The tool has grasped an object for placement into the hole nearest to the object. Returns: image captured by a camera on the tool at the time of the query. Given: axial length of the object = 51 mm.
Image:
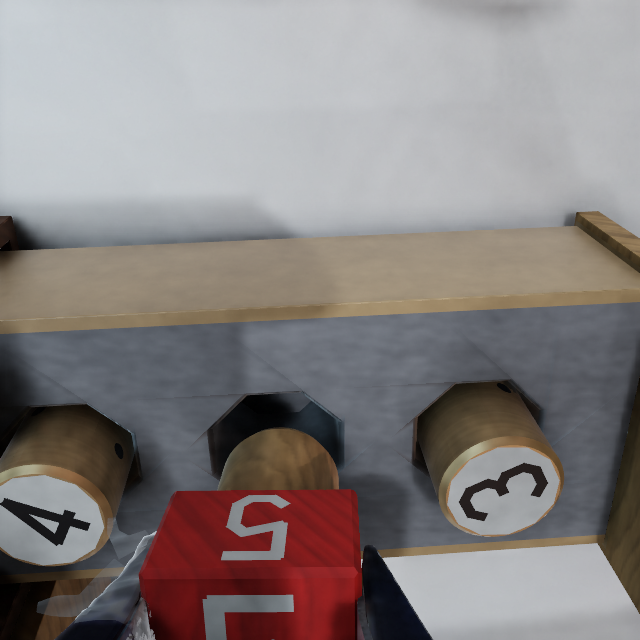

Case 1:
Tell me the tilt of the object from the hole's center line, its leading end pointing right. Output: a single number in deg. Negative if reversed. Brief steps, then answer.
Leading end at (282, 471)
30 mm back along its center line: (268, 564)
If it were straight, that would be at (284, 584)
The difference has a component of 15.7 px left
At about 5.9 px/mm, that's 15.7 / 5.9 = 2.7 mm
Its tail end leans asin(2.7 / 30) = 5° that way, so its leading end points right
Answer: 5
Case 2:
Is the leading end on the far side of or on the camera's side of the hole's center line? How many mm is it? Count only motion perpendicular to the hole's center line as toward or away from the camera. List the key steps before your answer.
Leading end at (282, 471), hole at (277, 449)
Gap along the axis ≈ 4.5 mm
Pushed straight in, it lands at (281, 458)
Its miss has a component of 9.1 px away from the camera
Scale that way ≈ 3.75 px/mm
Offset = 9.1 / 3.75 = 2.4 mm
Answer: far side, 2.4 mm
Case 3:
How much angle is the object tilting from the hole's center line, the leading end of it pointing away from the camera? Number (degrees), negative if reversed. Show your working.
If it were straight, the object would be seen about 39° from end-on
It's seen about 31° from end-on
Its tail end leans 39 - 31 = 8° towards the camera, so its leading end points away from the camera
Answer: 8
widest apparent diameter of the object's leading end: 105 px
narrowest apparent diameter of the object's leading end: 92 px
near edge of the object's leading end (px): (281, 424)
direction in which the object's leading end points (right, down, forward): [0.02, -0.30, 0.95]
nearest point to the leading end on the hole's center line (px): (277, 462)
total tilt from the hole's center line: 10°
